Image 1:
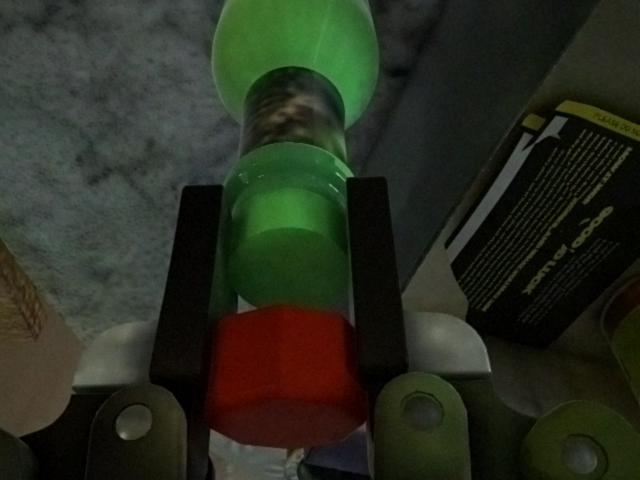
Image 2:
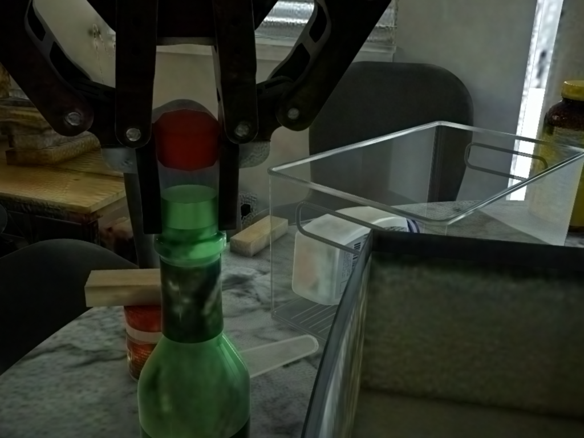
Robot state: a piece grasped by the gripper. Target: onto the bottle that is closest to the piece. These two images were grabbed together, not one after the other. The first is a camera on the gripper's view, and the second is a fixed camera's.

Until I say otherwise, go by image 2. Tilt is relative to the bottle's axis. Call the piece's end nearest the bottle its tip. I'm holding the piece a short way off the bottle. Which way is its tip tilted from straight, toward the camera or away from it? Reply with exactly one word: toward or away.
away
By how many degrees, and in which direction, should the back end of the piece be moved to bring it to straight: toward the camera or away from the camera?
14°, away from the camera
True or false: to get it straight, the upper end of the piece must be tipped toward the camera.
False
